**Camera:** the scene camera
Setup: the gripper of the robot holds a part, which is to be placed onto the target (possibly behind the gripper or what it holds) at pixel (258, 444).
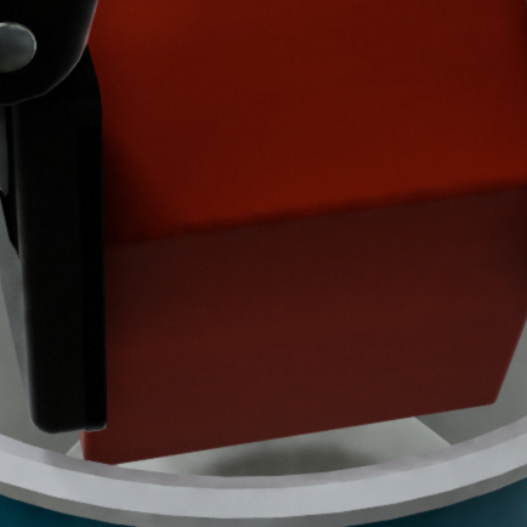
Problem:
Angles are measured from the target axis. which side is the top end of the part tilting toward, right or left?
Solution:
right
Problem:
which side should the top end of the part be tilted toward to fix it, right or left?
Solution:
left
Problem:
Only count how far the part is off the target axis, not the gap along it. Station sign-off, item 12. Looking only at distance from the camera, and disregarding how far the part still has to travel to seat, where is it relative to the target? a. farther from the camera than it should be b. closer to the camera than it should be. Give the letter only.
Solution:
a
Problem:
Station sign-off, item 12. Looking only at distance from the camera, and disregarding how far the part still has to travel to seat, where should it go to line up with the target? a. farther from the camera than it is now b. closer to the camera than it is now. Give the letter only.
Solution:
b
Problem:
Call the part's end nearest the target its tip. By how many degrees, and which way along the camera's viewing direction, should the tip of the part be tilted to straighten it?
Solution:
20° toward the camera
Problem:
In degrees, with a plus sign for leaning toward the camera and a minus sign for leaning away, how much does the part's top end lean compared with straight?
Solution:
+20°
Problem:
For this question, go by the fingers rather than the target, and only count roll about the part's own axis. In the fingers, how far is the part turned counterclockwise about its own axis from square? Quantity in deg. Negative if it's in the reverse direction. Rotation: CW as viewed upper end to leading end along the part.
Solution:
0
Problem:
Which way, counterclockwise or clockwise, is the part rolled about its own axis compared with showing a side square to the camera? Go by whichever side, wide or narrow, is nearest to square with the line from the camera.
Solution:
counterclockwise
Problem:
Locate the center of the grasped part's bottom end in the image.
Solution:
(251, 259)
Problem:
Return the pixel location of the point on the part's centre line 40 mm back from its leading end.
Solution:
(282, 27)
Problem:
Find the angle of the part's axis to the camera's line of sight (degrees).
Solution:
32 degrees
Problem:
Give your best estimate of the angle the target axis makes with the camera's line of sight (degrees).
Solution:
46 degrees
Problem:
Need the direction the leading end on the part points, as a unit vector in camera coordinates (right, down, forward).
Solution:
[-0.10, 0.43, 0.90]
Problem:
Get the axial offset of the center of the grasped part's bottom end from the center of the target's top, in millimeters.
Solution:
26 mm
